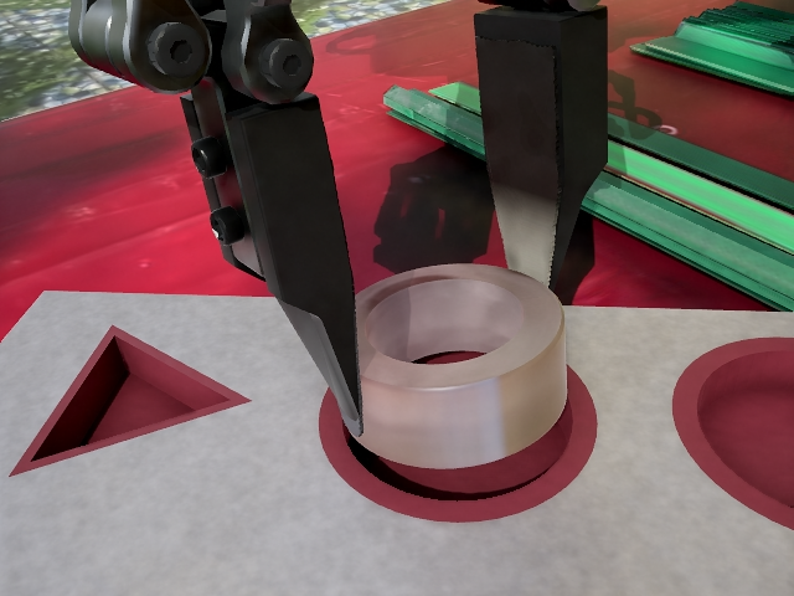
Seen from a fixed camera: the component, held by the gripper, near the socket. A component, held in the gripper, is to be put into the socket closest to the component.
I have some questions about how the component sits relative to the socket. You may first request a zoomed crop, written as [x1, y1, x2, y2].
[290, 126, 760, 596]
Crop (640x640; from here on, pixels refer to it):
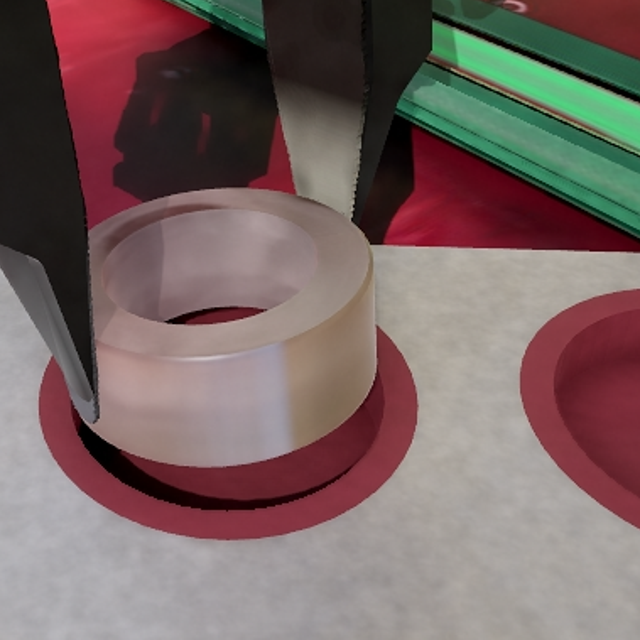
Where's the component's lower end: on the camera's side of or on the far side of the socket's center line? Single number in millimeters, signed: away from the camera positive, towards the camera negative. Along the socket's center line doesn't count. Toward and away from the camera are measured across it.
0.1
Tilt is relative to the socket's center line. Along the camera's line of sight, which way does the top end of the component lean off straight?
Away from the camera
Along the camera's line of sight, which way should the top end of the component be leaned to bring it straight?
Toward the camera
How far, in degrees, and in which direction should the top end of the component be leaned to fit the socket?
5° to the right
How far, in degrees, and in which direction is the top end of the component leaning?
5° to the left
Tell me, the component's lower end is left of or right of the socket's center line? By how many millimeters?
left, 0.5 mm
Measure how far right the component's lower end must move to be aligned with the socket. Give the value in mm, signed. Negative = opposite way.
0.5
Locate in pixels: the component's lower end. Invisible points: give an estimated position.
[221, 364]
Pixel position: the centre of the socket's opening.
[225, 387]
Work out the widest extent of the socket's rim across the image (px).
313 px
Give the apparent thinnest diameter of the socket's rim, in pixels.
219 px
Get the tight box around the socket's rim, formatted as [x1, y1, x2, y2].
[71, 290, 383, 510]
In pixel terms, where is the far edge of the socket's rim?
[224, 290]
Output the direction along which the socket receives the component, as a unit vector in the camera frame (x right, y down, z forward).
[0.05, 0.81, 0.58]
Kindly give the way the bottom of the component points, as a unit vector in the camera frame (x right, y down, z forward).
[0.13, 0.86, 0.49]
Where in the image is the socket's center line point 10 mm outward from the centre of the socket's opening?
[224, 333]
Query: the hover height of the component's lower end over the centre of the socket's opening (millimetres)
4.3 mm
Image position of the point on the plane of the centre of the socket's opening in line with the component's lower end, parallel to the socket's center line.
[221, 387]
